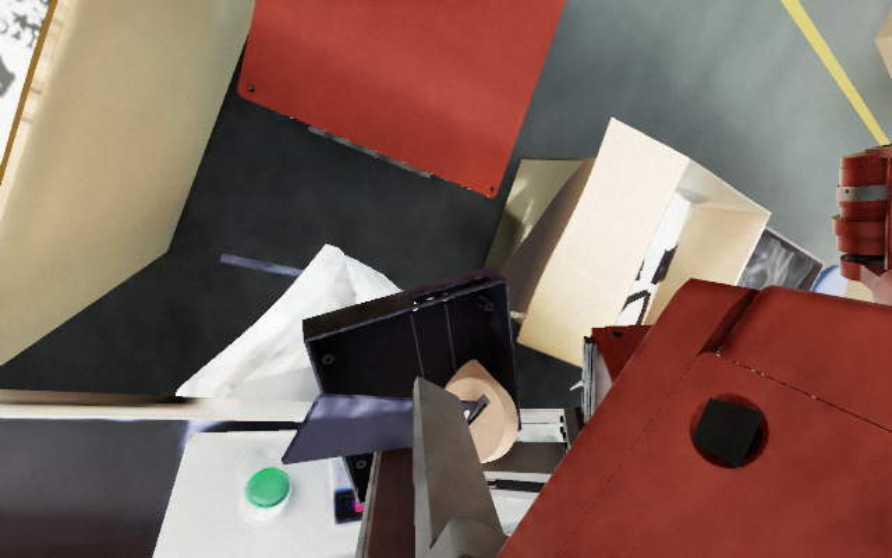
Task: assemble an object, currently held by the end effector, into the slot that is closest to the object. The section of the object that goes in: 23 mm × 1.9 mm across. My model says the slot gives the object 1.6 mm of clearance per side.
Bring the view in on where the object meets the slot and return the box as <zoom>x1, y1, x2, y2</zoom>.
<zoom>400, 340, 540, 480</zoom>
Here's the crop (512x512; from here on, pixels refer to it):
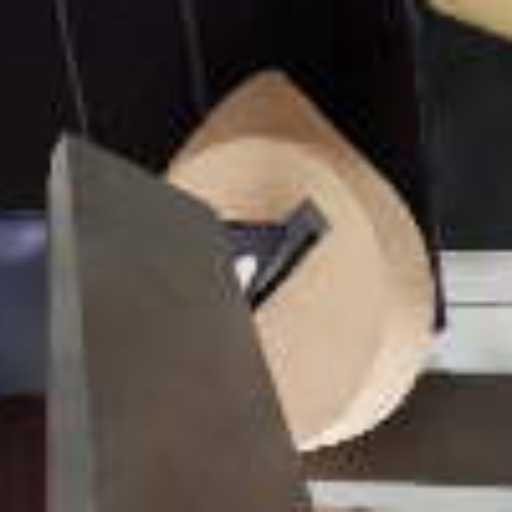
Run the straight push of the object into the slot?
Not yet. Roll the object 12 deg clockwise, as seen from its rear end. Then slide it straight in.
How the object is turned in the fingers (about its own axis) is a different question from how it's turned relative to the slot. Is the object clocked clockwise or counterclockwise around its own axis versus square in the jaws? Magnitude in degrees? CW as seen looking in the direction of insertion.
counterclockwise, 5 deg
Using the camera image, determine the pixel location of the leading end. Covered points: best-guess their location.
(249, 293)
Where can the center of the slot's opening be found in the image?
(250, 289)
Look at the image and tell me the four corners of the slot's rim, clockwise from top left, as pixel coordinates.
(297, 211), (319, 237), (203, 367), (183, 339)
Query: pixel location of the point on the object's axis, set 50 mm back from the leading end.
(47, 305)
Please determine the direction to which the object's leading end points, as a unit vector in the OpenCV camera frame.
[0.51, 0.30, 0.80]
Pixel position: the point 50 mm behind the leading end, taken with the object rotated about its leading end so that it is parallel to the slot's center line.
(46, 298)
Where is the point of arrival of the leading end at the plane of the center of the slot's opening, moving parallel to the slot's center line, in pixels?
(249, 293)
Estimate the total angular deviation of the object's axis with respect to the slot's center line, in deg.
1 deg
